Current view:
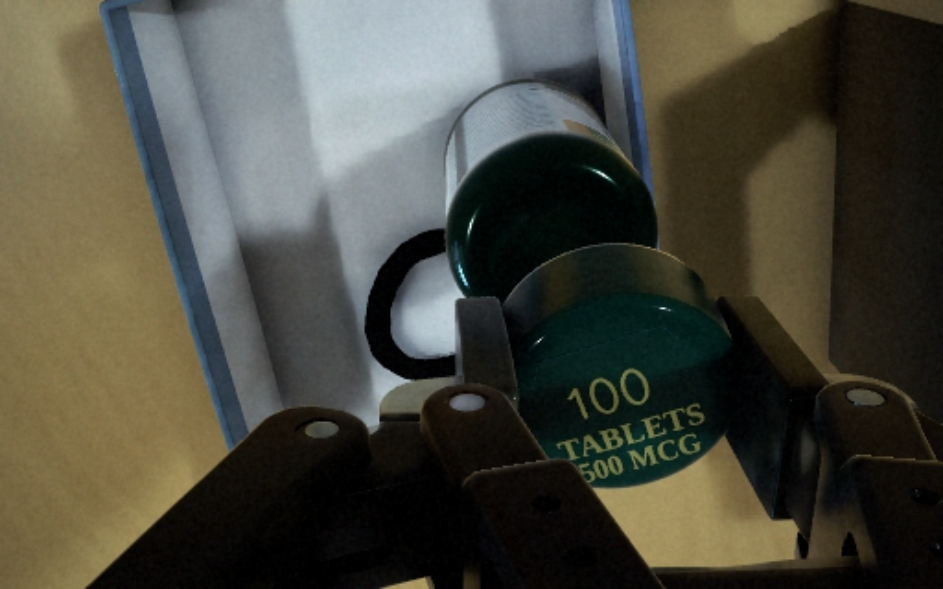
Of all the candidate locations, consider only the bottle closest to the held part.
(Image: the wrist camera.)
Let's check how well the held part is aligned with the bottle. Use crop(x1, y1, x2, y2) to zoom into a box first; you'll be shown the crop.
crop(370, 60, 880, 570)
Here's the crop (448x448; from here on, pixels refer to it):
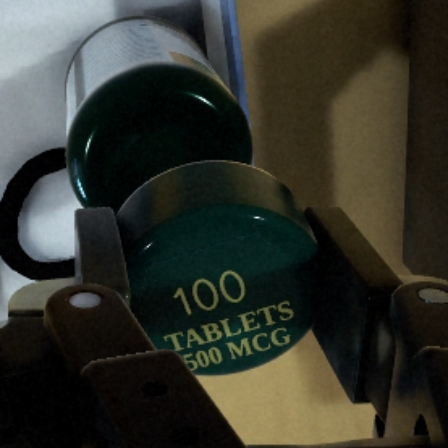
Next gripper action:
Swing the held part's tail end 4 degrees to the right and 11 degrees toward the viewer, pivoting on its leading end. Shift the held part 4 mm to the left and 3 mm away from the viewer. Then push it straight on.
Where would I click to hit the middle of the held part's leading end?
(206, 244)
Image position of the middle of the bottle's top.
(170, 192)
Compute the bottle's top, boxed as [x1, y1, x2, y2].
[107, 131, 234, 250]
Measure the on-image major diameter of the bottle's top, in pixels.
129
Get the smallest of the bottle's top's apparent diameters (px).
118
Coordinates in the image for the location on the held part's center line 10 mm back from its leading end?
(213, 275)
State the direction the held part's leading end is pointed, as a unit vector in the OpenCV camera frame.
[-0.03, -0.55, 0.84]
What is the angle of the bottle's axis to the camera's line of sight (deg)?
22
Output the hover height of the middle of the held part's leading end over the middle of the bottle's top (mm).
39
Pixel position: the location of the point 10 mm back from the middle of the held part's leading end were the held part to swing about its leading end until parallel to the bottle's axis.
(214, 266)
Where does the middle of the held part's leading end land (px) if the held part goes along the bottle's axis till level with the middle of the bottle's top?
(181, 177)
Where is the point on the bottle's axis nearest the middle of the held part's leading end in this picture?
(193, 262)
